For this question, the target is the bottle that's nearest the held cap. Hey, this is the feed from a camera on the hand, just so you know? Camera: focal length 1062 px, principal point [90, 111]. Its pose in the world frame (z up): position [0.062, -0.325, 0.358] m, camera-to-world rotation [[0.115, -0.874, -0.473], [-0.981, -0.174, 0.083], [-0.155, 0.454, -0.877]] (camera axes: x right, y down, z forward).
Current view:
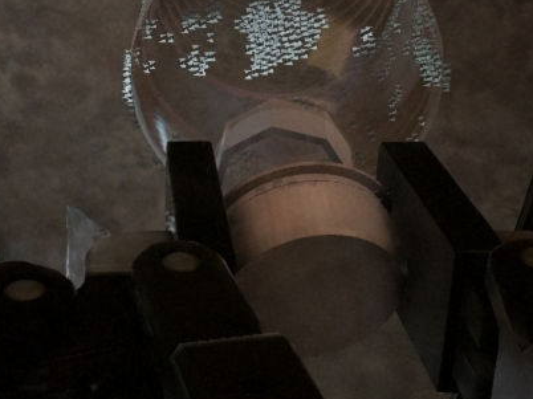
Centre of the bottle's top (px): [281, 188]
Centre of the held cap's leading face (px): [296, 232]
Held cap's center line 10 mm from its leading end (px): [311, 280]
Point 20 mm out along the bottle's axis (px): [281, 254]
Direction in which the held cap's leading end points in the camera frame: [-0.06, -0.62, 0.79]
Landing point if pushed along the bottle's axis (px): [294, 164]
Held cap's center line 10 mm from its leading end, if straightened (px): [297, 270]
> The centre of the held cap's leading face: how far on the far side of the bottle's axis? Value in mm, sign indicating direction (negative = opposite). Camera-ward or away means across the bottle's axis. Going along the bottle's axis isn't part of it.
-4.9
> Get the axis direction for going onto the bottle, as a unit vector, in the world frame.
[0.00, 0.00, -1.00]
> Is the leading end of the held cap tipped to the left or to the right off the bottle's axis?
Left
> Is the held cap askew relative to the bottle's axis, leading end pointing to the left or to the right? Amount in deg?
Left, 11.0 degrees
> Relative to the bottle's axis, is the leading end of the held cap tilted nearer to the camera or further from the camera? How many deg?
Nearer, 12.1 degrees
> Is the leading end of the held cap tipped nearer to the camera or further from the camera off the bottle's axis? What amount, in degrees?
Nearer, 12.1 degrees
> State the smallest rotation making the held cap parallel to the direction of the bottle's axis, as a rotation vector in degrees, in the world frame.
[-13, 9, 0]
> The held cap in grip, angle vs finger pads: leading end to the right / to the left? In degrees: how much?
Left, 3.8 degrees
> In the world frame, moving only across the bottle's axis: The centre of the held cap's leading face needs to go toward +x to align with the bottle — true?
No
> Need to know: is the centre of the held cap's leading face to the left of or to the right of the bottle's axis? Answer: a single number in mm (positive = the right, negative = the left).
2.4
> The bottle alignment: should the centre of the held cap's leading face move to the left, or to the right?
Left
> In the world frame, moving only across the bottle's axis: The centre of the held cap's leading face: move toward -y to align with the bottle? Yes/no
No
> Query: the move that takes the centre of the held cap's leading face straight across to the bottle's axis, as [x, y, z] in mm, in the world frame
[-5.3, 1.3, 0.0]
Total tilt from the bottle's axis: 16.3 degrees
